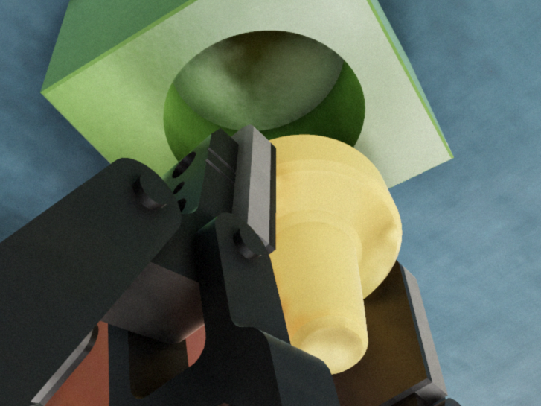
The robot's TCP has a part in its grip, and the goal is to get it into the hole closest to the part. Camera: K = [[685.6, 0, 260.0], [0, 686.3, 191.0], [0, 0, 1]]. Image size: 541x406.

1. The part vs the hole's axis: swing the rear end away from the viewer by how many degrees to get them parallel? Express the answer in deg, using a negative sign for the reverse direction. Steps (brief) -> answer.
If it were straight, the part would be seen about 43° from end-on
It's seen about 34° from end-on
Its rear end leans 43 - 34 = 9° toward the viewer, so its leading end points away from the viewer
Answer: 9
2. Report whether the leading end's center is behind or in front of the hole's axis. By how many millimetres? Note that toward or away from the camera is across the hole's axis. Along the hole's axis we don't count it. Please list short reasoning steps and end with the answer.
Leading end at (298, 214), hole at (264, 121)
Gap along the axis ≈ 7.2 mm
Pushed straight in, it lands at (295, 194)
Its miss has a component of 75.8 px away from the viewer
Scale that way ≈ 3.44 px/mm
Offset = 75.8 / 3.44 = 22.0 mm
Answer: behind, 22.0 mm
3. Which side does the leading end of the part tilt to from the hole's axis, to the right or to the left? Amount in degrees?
0 deg
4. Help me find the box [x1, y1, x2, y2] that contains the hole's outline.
[163, 30, 364, 197]
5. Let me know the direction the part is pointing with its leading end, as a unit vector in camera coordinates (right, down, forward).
[-0.04, -0.52, 0.85]
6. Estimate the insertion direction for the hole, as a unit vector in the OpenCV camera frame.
[-0.07, -0.65, 0.76]
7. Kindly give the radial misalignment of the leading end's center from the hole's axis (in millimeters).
22.5 mm
